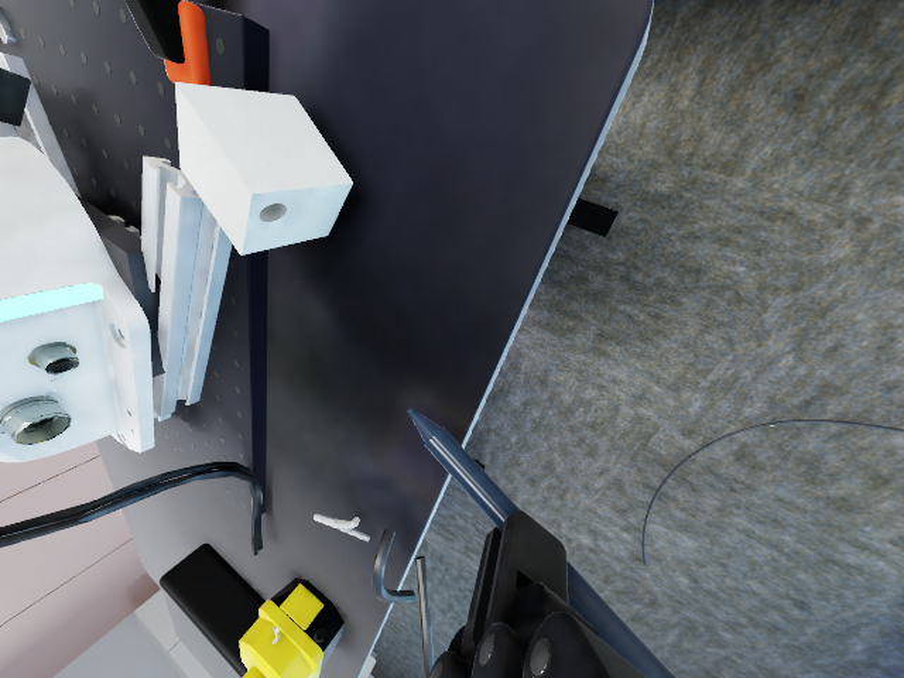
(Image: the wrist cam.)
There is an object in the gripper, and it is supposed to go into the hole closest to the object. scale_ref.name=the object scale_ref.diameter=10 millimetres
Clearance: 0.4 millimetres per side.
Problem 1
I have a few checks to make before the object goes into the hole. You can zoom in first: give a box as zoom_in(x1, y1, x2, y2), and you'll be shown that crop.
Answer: zoom_in(140, 150, 520, 530)
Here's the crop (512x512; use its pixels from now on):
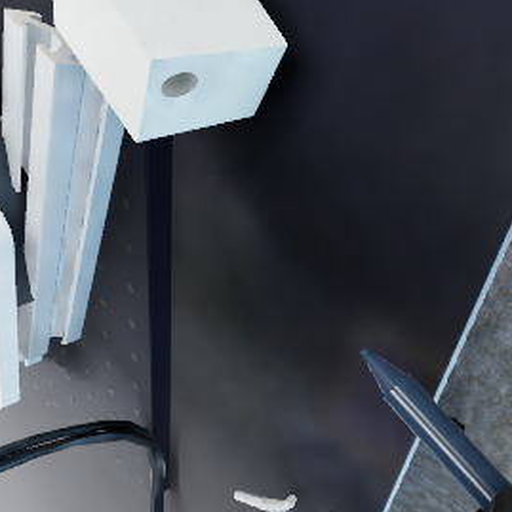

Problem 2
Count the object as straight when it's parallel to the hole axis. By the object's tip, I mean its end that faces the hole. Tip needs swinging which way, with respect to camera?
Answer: Toward the camera.

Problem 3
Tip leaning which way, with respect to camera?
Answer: Away from the camera.

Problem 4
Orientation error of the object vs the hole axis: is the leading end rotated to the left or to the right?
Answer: left

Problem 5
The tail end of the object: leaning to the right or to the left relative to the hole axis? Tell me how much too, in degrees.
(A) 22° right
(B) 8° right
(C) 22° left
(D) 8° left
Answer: B
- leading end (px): [363, 349]
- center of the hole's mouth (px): [179, 85]
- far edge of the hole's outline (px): [186, 94]
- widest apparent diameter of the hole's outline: 39 px
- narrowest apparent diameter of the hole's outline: 22 px
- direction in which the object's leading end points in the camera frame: [-0.70, -0.67, 0.24]
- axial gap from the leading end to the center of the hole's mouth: 93 mm
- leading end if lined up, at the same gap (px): [362, 350]
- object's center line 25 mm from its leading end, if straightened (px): [410, 418]
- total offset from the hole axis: 1 mm
